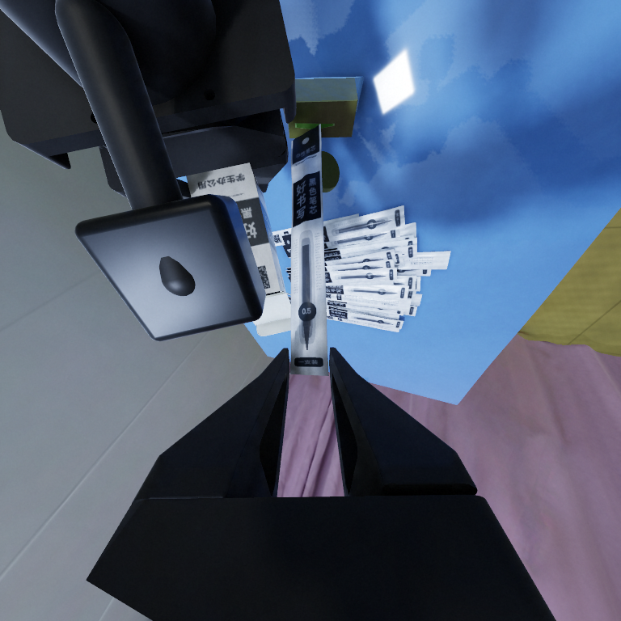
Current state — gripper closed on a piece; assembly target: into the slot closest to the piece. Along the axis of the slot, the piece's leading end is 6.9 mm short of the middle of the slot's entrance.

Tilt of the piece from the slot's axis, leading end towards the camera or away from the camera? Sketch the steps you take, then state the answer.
If it were straight, the piece would be seen about 30° from end-on
It's seen about 36° from end-on
Its back end leans 36 - 30 = 6° away from the camera, so its leading end points towards the camera
Answer: Towards
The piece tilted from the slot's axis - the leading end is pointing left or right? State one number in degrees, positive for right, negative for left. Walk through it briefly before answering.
Leading end at (305, 132)
50 mm back along its center line: (306, 188)
If it were straight, that would be at (306, 182)
The difference has a component of 0.7 px left
At about 1.43 px/mm, that's 0.7 / 1.43 = 0.5 mm
Its back end leans asin(0.5 / 50) = 1° that way, so its leading end points right
Answer: +1
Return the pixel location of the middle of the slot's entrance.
(314, 126)
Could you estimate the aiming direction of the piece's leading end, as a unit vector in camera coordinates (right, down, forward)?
[-0.01, -0.98, 0.21]
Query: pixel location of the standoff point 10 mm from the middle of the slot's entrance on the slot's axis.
(315, 135)
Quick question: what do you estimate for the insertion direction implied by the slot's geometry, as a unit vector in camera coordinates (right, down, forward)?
[-0.02, -0.95, 0.31]
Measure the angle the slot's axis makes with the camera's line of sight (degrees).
29°
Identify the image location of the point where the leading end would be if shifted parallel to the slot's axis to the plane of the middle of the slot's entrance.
(305, 126)
